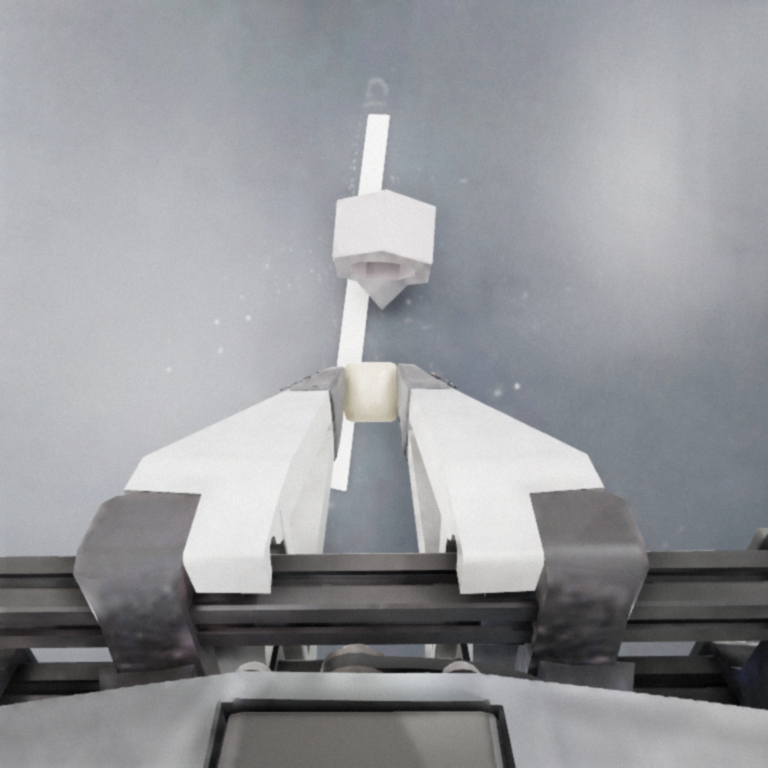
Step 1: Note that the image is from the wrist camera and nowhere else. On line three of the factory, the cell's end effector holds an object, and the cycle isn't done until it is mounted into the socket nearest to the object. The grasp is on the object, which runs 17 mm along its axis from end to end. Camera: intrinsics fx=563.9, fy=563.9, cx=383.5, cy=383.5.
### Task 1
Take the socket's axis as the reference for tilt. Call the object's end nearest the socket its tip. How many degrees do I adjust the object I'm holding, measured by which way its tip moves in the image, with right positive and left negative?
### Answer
4°
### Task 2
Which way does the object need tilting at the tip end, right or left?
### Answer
Right
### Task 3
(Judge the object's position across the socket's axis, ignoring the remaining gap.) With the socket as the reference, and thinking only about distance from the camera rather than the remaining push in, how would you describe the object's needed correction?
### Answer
Closer to the camera
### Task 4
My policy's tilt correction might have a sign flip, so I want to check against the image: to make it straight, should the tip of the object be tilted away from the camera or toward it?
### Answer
The tip should be tilted toward the camera.
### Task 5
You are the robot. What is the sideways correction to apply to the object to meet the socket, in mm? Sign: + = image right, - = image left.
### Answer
+1.4 mm
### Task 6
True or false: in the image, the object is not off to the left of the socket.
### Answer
False
